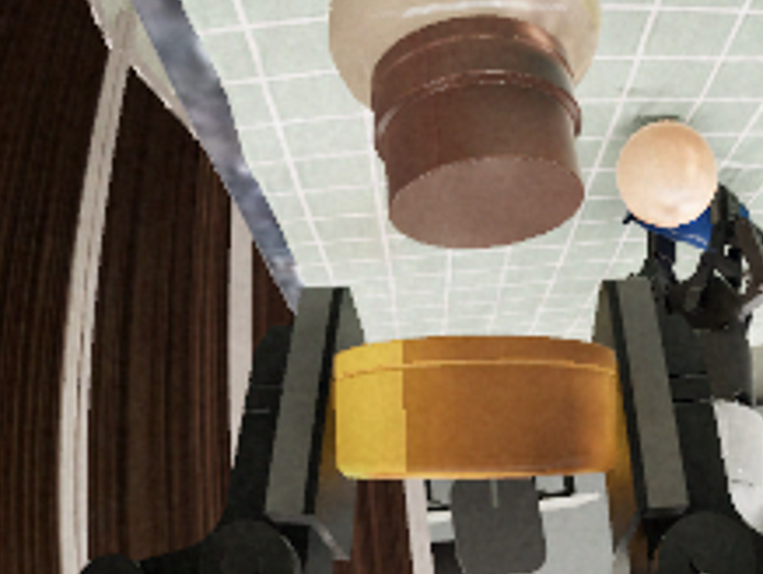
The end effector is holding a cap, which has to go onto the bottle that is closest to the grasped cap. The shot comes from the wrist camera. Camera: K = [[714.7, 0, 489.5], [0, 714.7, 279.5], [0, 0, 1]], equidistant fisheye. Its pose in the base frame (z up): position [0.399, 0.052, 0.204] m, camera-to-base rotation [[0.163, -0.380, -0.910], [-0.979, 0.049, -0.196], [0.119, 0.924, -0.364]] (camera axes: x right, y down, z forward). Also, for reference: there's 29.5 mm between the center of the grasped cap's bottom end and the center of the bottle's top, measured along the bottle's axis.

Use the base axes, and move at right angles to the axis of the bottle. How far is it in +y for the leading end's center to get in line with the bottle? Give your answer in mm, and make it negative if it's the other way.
-7.0
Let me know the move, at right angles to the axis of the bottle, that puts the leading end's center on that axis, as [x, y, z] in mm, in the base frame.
[-10.6, -7.0, 0.0]
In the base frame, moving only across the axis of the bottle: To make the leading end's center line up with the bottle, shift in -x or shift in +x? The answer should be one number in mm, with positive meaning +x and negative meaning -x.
-10.6
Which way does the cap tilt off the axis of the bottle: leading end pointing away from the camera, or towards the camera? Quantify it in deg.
6° towards
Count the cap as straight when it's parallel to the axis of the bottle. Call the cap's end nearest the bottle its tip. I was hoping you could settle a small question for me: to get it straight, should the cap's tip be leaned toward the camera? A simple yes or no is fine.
No
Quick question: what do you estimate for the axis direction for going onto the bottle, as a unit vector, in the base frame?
[0.00, 0.00, -1.00]
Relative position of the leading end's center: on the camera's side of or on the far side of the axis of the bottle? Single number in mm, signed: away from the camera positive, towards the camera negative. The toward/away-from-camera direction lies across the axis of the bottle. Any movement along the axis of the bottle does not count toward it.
-11.8
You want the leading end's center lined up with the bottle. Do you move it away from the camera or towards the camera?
away
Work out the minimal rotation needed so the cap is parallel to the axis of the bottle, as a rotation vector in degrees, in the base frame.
[4, 7, 0]
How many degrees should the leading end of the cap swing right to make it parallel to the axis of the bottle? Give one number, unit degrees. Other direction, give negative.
-6
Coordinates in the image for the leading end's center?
(475, 360)
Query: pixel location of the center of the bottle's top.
(487, 210)
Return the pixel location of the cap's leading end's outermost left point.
(339, 362)
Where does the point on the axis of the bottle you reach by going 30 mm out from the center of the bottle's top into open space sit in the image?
(509, 378)
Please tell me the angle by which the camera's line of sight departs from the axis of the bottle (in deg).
63
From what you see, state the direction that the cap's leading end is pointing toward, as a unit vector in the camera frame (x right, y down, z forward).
[-0.02, -0.96, 0.26]
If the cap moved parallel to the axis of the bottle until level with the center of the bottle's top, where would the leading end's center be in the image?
(454, 180)
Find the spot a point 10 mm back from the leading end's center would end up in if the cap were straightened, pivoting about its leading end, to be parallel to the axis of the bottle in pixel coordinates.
(483, 428)
